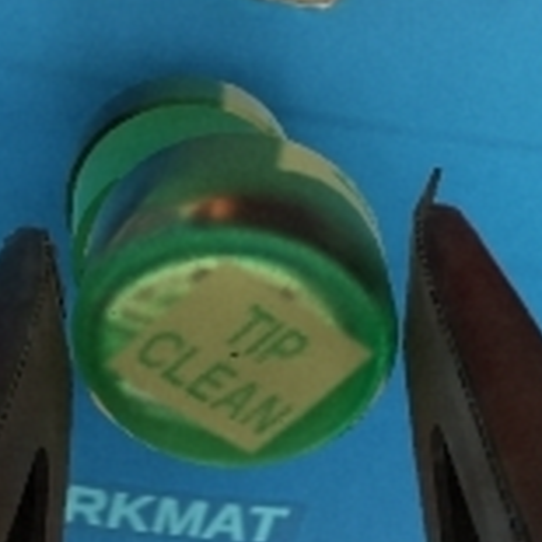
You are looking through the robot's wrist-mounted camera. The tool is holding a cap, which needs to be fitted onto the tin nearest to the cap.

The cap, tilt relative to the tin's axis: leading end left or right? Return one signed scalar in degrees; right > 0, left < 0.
7
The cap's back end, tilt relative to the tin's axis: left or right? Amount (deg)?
7° left
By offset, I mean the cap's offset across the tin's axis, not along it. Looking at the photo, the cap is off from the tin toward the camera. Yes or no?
Yes
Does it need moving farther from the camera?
Yes.
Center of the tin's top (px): [195, 262]
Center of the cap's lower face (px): [235, 264]
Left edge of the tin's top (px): [72, 283]
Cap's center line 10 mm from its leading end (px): [235, 314]
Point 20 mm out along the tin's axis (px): [213, 363]
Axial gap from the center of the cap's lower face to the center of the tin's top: 4.9 mm
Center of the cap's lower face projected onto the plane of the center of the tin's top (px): [230, 242]
